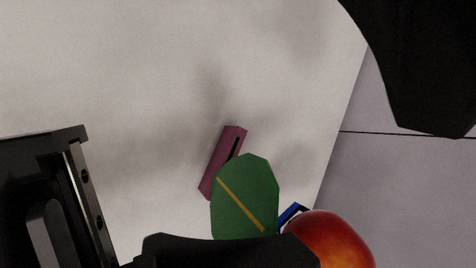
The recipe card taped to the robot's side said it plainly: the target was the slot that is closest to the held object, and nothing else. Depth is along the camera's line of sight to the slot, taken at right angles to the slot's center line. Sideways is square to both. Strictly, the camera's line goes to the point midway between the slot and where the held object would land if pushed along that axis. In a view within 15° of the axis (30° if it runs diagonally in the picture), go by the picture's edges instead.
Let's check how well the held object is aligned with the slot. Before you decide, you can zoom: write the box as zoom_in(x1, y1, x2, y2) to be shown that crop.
zoom_in(150, 90, 310, 250)
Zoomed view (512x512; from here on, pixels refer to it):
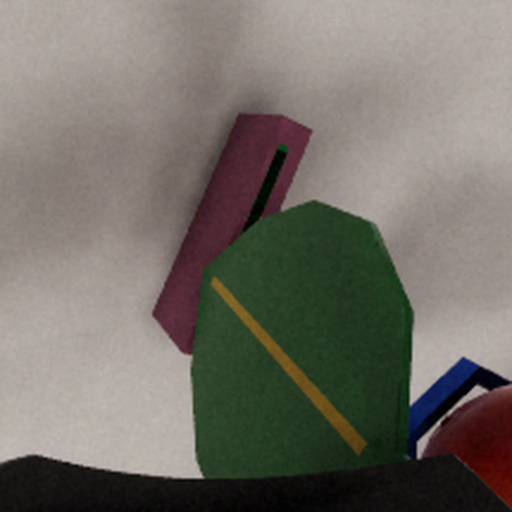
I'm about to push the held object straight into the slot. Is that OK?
Not yet. Swing the held object's rear end 4.5° toward the top of the picture, pivoting on its leading end. Move the held object 22.3 mm toward the top of the picture and 6.1 mm further from the camera. Then guide it straight in.
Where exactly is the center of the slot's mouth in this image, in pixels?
(251, 223)
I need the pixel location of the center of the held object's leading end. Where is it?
(206, 270)
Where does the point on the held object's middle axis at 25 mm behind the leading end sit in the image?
(229, 295)
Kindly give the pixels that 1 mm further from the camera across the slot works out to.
2.5
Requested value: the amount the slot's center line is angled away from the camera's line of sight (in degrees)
25.7
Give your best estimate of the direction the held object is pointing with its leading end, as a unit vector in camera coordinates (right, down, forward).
[-0.39, -0.13, 0.91]
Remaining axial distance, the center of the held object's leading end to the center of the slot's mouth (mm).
0.3 mm
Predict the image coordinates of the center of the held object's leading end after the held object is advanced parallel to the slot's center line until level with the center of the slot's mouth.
(206, 269)
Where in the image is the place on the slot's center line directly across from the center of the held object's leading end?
(252, 223)
